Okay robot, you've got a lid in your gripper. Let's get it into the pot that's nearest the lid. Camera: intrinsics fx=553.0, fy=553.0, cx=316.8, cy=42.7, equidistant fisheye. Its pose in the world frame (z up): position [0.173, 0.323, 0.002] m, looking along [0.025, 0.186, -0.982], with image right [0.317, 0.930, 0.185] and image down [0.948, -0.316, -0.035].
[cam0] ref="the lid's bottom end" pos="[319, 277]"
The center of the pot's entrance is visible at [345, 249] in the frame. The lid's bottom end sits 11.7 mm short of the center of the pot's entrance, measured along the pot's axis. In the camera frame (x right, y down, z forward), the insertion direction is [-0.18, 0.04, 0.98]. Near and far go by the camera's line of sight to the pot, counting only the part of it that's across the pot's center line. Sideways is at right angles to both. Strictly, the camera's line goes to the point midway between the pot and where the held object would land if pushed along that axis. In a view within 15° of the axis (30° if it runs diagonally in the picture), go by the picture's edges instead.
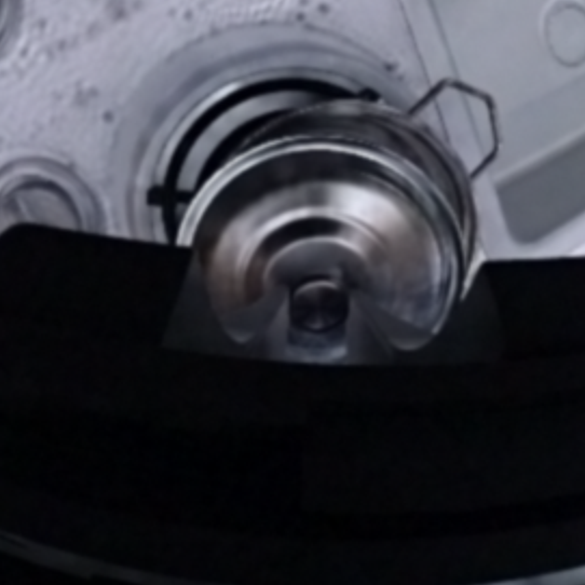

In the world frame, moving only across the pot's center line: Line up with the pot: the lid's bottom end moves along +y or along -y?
+y

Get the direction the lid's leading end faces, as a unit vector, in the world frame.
[0.06, 0.19, -0.98]

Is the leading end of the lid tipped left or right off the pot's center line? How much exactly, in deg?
10 degrees right

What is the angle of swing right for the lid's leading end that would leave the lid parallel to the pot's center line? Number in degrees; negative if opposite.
-10
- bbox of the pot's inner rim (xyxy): [198, 107, 474, 371]
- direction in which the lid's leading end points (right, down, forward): [0.02, 0.03, 1.00]
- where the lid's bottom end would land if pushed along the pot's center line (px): [312, 264]
